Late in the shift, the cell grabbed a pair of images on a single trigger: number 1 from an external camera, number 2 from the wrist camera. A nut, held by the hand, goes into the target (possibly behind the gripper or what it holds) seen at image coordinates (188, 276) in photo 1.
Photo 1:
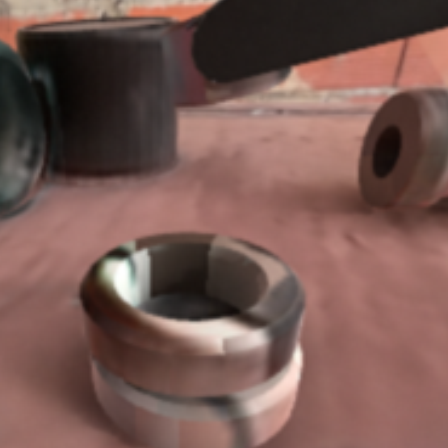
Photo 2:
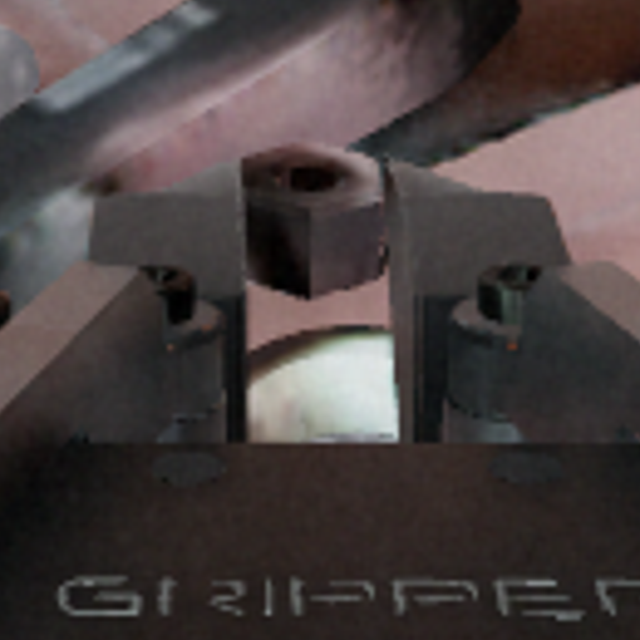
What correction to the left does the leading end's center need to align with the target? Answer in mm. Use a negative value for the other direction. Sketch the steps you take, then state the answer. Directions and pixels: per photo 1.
Leading end at [231, 94], target at [188, 276]
Gap along the axis ≈ 28.9 mm
Pushed straight in, it lands at [216, 277]
Its miss has a component of 27.6 px to the right
Scale that way ≈ 5.98 px/mm
Offset = 27.6 / 5.98 = 4.6 mm
Answer: 4.6
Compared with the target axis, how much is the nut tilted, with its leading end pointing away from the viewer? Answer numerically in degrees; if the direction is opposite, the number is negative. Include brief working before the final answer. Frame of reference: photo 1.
If it were straight, the nut would be seen about 79° from end-on
It's seen about 84° from end-on
Its back end leans 84 - 79 = 5° away from the viewer, so its leading end points toward the viewer
Answer: -5
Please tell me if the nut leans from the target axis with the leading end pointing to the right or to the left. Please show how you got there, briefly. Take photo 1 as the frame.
Leading end at [231, 94]
10 mm back along its center line: [220, 11]
If it were straight, that would be at [238, 7]
The difference has a component of 17.5 px to the left
At about 8.22 px/mm, that's 17.5 / 8.22 = 2.1 mm
Its back end leans asin(2.1 / 10) = 12° that way, so its leading end points to the right
Answer: right
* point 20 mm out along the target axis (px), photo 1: [194, 160]
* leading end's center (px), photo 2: [307, 264]
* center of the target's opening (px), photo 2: [340, 440]
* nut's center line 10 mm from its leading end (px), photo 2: [308, 173]
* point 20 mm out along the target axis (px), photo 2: [319, 299]
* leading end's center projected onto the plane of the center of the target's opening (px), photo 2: [338, 472]
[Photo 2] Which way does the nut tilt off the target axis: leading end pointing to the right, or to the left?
left
